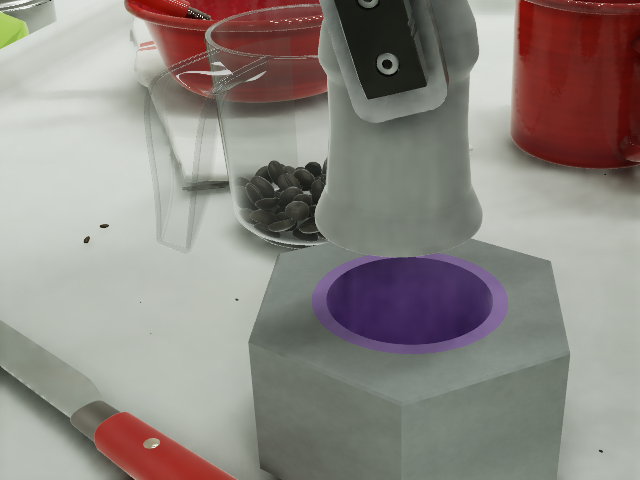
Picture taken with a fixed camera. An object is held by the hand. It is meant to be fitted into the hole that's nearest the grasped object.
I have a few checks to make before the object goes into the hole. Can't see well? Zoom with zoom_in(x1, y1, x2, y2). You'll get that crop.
zoom_in(200, 90, 570, 460)
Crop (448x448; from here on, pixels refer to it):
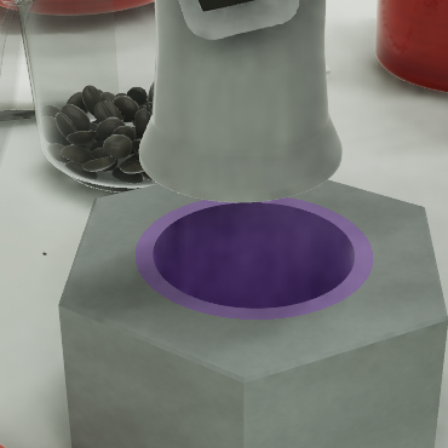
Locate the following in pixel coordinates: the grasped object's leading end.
[239, 156]
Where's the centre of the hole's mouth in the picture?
[253, 251]
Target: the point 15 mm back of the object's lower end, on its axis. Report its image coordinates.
[239, 93]
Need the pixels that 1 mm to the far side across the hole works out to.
2.3
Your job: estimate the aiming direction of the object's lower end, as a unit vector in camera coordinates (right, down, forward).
[0.04, 0.89, 0.46]
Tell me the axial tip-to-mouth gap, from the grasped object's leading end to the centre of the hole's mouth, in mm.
23.9 mm
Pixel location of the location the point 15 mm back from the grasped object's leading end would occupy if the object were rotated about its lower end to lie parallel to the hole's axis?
[239, 93]
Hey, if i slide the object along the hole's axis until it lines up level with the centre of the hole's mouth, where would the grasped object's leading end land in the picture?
[239, 249]
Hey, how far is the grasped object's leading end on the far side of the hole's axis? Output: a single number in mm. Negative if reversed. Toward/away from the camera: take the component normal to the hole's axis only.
0.7
